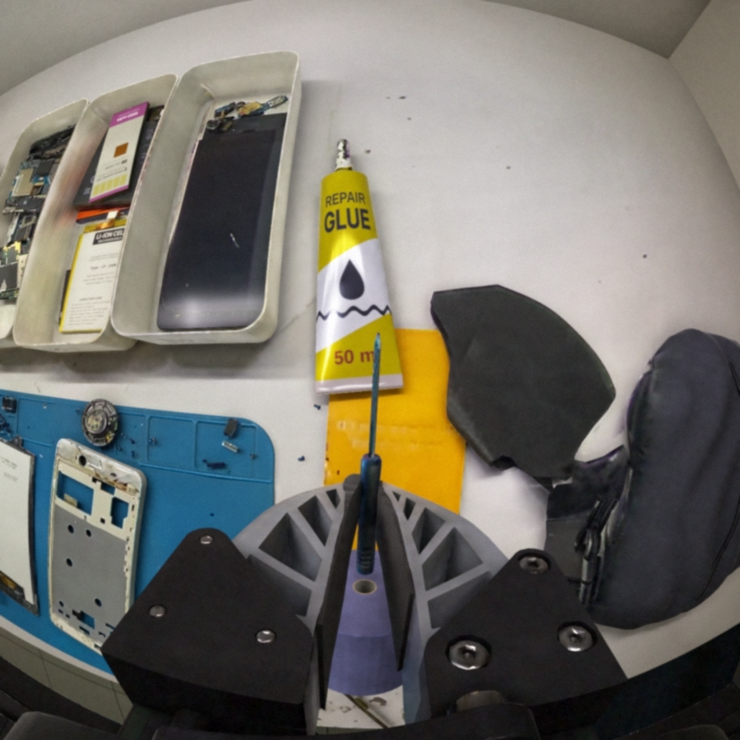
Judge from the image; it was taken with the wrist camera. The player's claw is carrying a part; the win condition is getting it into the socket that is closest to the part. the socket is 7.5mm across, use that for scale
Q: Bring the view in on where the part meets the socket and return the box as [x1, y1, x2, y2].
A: [290, 500, 410, 620]
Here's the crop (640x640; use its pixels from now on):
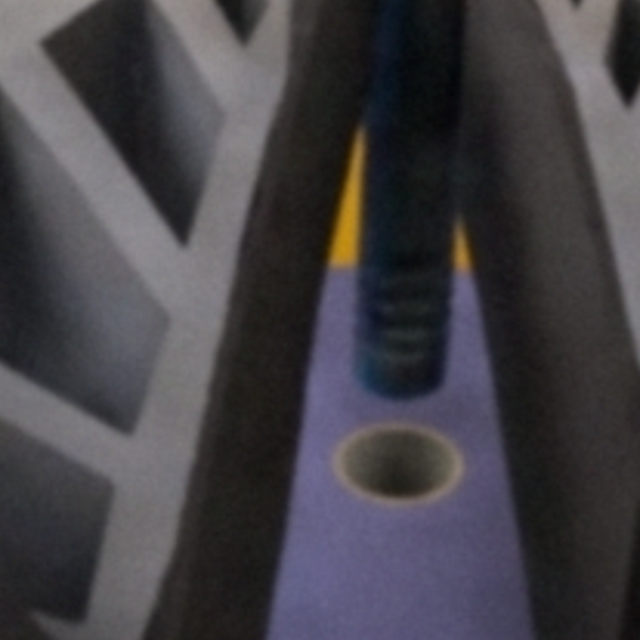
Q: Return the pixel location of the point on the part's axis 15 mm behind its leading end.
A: (409, 200)
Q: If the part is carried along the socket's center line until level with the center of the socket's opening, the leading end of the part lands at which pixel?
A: (394, 460)
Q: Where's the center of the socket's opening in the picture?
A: (398, 463)
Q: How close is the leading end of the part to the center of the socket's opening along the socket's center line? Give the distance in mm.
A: 8 mm
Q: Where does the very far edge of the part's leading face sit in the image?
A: (401, 344)
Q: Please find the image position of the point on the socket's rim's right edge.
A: (455, 466)
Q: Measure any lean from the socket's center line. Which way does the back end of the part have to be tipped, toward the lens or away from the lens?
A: Away from the lens
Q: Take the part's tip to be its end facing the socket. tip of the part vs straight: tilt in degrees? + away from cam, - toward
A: +5.0°
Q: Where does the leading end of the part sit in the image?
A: (399, 375)
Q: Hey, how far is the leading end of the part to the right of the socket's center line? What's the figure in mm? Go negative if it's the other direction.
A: 0
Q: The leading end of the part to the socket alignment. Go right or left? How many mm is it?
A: 0 mm
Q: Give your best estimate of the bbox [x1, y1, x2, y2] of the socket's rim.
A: [341, 428, 454, 498]
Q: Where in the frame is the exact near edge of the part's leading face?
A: (397, 407)
